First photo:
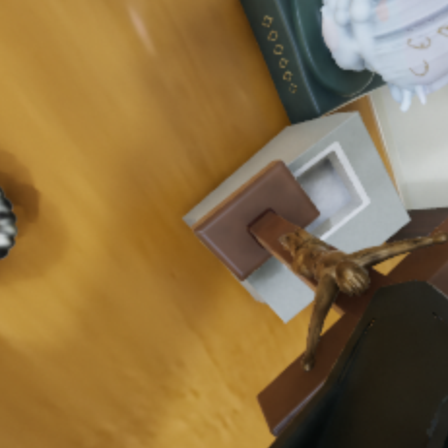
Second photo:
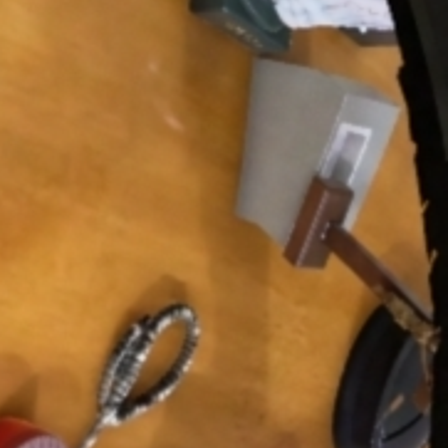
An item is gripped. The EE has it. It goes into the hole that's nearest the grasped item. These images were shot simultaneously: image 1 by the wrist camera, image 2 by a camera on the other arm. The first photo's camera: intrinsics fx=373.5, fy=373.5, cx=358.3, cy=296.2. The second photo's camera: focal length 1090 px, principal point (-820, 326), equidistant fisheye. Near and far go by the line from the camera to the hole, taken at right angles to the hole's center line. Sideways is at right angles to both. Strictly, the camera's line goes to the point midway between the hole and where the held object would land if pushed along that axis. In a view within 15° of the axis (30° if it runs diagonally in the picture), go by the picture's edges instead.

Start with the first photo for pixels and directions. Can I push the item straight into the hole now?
No. Swing the item's tail end 2.8° down in the image and 2.8° farther from the camera, pivoting on its leading end. Shift the item 21 mm up in the image and 24 mm farther from the camera. Then slide it straight in.
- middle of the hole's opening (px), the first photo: (311, 207)
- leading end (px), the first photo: (255, 218)
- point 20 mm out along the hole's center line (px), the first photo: (325, 213)
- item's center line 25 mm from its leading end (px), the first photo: (267, 226)
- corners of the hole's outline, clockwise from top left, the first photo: (251, 211), (333, 149), (363, 202), (290, 261)
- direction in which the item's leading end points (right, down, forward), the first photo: [-0.45, -0.30, 0.84]
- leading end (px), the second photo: (311, 218)
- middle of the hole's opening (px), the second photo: (337, 174)
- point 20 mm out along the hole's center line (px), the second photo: (358, 192)
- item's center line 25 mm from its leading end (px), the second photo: (336, 241)
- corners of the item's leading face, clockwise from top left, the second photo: (312, 174), (341, 179), (310, 258), (280, 256)
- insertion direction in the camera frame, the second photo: [0.05, -0.60, 0.80]
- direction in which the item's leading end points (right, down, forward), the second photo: [0.11, -0.58, 0.81]
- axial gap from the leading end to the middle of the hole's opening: 3 mm
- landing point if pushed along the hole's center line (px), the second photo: (308, 214)
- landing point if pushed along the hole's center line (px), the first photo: (253, 217)
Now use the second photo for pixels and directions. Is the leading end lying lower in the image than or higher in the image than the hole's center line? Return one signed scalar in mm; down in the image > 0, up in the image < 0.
31
